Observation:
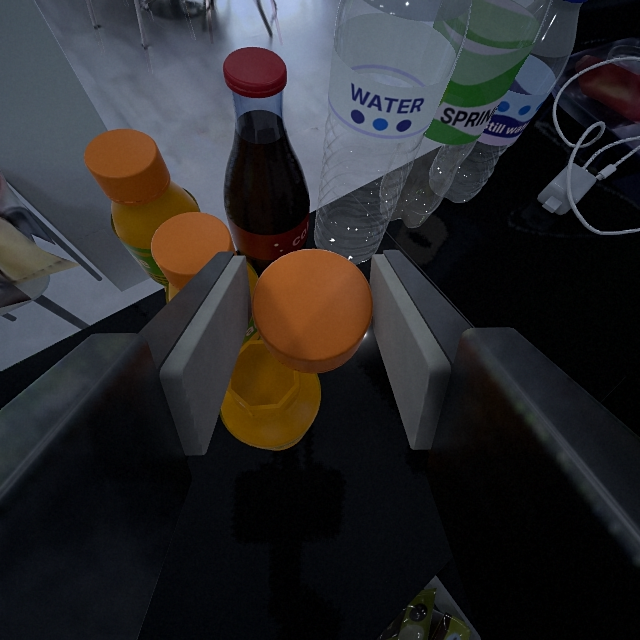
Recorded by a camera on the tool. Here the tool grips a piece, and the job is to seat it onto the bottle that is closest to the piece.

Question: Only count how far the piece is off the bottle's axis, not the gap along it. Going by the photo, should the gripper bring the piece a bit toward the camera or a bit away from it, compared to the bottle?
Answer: A bit toward the camera, 9.9 mm.

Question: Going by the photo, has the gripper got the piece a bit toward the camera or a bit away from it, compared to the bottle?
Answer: A bit away from the camera, 9.9 mm.

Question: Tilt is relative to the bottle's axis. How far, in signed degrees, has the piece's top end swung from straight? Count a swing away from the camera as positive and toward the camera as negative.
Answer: -4°

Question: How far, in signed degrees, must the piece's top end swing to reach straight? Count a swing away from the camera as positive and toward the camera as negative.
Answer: +4°

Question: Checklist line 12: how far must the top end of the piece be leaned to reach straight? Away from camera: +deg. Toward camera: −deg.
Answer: 4°

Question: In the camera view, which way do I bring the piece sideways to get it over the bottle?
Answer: To the left

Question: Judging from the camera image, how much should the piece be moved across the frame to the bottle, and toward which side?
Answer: 17.2 mm toward the left

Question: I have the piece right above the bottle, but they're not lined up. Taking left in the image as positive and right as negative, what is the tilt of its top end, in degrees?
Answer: 4°

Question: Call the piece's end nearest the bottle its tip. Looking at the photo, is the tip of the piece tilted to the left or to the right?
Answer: To the right.

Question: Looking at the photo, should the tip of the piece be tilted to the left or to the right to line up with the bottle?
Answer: To the left.
